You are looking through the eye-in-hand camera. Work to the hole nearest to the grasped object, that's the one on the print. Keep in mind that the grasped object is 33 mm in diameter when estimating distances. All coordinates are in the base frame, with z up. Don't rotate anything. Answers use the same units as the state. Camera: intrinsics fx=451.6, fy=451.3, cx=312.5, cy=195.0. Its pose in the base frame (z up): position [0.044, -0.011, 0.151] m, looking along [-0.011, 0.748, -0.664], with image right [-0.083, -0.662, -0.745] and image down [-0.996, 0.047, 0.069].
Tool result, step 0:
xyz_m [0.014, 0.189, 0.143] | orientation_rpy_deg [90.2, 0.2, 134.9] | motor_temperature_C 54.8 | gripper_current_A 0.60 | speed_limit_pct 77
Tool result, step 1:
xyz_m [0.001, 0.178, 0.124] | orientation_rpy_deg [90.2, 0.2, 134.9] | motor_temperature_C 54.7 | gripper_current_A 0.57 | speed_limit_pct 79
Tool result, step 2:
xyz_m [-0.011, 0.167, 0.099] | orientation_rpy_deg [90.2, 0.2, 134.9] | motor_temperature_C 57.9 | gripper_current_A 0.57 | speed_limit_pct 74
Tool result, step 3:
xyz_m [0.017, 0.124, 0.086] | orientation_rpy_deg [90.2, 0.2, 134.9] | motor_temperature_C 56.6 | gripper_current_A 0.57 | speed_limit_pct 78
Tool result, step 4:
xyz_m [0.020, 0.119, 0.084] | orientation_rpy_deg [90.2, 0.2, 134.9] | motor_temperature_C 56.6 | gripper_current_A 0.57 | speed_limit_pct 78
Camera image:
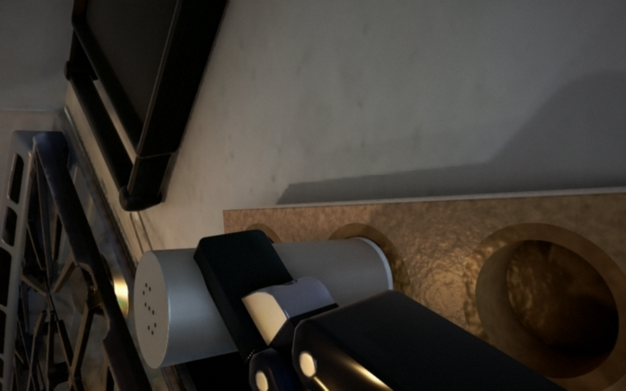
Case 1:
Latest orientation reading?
[90.2, 0.2, 134.9]
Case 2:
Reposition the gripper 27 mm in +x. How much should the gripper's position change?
[0.027, 0.000, 0.000]
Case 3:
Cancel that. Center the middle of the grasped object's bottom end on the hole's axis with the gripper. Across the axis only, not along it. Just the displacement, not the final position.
[-0.003, 0.004, 0.000]
